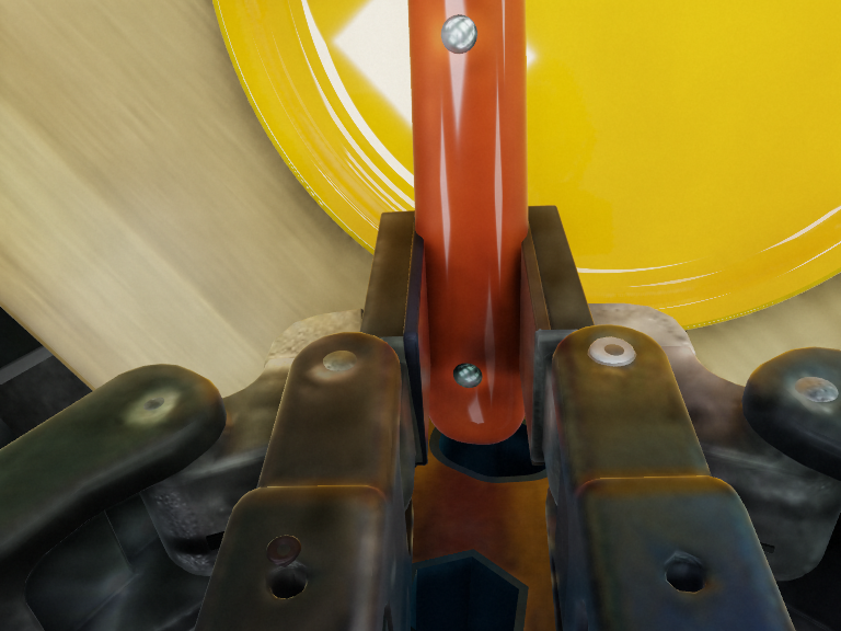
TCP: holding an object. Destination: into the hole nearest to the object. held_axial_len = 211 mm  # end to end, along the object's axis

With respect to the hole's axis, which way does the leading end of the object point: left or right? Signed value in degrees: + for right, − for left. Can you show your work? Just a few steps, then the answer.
Leading end at (477, 436)
50 mm back along its center line: (468, 154)
If it were straight, that would be at (495, 155)
The difference has a component of 27.0 px left
At about 7.08 px/mm, that's 27.0 / 7.08 = 3.8 mm
Its back end leans asin(3.8 / 50) = 4° that way, so its leading end points right
=> 4
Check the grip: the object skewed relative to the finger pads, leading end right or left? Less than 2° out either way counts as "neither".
neither
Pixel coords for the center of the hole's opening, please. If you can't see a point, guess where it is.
(495, 444)
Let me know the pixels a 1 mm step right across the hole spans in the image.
5.7
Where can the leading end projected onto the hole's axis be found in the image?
(496, 437)
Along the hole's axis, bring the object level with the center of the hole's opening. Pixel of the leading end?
(476, 443)
